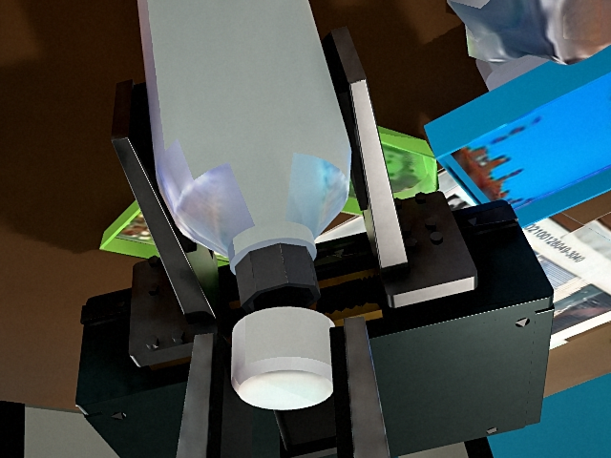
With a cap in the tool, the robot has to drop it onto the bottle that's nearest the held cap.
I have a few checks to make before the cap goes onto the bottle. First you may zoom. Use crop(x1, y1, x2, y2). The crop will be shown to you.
crop(160, 210, 340, 390)
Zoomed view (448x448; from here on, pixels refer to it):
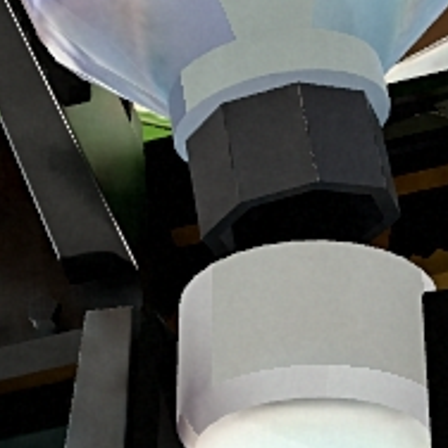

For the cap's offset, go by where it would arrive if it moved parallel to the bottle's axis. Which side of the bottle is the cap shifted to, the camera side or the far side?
The far side, 4.8 mm.

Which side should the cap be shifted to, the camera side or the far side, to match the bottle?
The camera side, 4.8 mm.

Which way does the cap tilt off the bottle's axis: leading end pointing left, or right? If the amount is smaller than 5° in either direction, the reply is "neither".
right

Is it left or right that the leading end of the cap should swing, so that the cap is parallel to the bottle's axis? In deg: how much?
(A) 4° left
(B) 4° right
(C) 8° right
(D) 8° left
D

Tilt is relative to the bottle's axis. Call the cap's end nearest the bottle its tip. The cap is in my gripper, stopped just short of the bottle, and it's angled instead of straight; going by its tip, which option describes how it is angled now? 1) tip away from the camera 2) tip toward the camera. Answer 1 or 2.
1
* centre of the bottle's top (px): (302, 227)
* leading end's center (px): (309, 307)
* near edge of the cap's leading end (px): (299, 240)
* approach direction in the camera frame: [-0.19, -0.85, 0.50]
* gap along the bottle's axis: 5.2 mm
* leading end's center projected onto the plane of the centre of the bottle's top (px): (298, 251)
